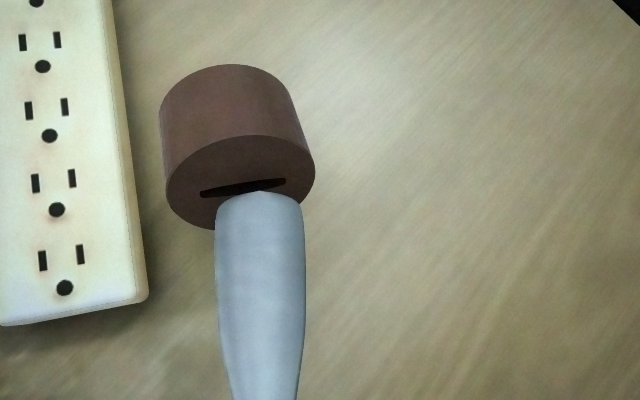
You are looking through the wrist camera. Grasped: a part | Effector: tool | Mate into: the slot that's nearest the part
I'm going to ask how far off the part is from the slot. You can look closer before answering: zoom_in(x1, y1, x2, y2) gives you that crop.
zoom_in(120, 80, 440, 400)
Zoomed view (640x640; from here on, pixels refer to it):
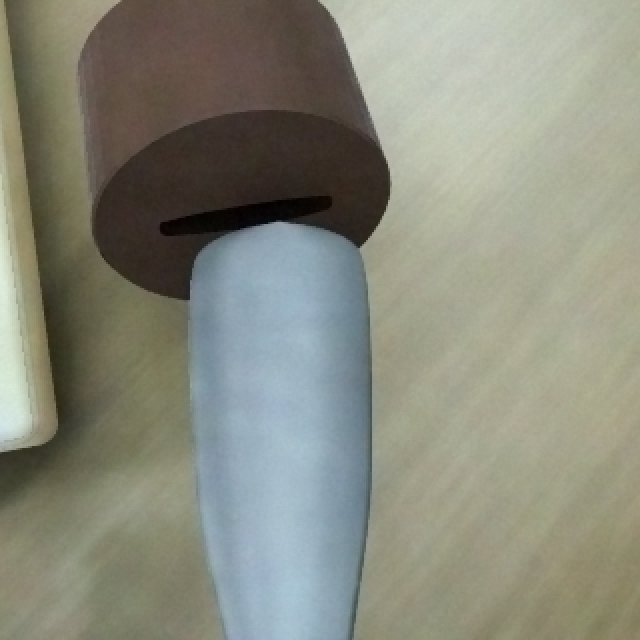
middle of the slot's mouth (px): [247, 216]
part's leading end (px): [279, 225]
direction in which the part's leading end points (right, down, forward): [-0.09, -0.79, 0.61]
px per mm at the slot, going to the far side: 4.2
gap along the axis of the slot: 10.6 mm
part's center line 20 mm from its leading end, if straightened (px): [310, 349]
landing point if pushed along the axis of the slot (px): [265, 168]
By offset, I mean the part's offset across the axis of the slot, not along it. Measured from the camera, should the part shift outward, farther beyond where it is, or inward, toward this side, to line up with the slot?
Outward
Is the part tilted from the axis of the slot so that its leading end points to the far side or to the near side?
far side
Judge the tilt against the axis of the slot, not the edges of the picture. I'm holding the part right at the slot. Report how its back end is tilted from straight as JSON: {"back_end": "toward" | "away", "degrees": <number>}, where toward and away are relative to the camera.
{"back_end": "toward", "degrees": 2}
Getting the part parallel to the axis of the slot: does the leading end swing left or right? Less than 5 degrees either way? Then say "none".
left
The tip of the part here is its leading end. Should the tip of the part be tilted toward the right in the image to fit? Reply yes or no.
no
